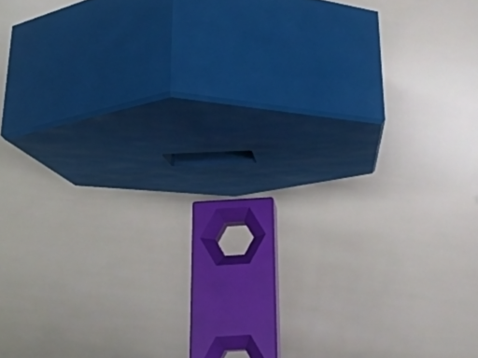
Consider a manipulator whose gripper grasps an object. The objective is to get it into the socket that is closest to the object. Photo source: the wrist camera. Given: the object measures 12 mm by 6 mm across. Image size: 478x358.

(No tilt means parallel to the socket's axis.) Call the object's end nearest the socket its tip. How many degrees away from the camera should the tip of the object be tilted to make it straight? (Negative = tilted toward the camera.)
-4°
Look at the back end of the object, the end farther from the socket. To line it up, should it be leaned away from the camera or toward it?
Away
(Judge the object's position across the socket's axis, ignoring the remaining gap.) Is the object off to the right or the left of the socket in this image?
The right
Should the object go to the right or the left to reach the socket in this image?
The left
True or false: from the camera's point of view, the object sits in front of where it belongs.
True
